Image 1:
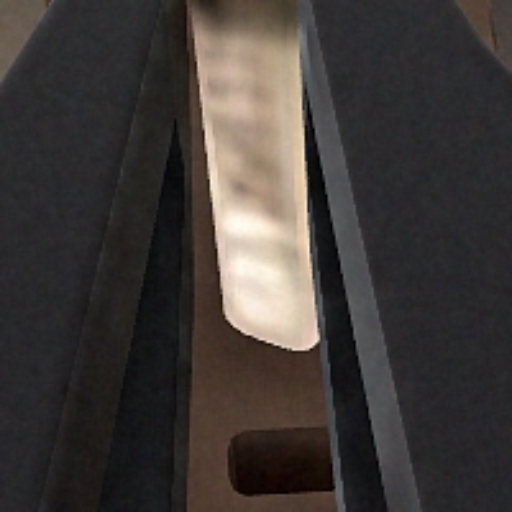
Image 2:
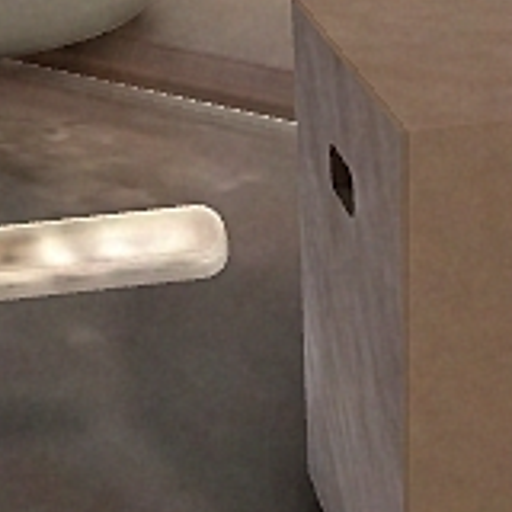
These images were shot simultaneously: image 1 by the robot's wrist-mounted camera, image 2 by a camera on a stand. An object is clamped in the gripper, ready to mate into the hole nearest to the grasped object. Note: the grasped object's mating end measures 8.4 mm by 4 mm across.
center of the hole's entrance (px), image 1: (287, 460)
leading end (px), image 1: (277, 327)
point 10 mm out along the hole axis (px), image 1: (283, 408)
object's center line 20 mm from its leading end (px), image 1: (267, 199)
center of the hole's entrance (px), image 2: (341, 180)
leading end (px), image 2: (225, 238)
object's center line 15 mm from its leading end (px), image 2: (91, 253)
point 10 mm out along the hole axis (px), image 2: (250, 189)
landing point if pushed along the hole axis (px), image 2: (343, 225)
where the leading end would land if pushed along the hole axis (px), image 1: (282, 399)
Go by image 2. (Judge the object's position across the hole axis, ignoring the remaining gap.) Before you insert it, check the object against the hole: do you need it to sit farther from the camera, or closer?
Closer
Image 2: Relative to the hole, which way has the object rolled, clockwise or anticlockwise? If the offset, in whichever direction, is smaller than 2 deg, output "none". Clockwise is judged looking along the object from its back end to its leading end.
clockwise
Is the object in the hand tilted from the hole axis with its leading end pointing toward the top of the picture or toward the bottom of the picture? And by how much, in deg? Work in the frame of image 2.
0 deg
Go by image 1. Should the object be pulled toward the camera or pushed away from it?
pulled
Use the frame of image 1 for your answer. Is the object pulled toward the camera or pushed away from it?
pushed
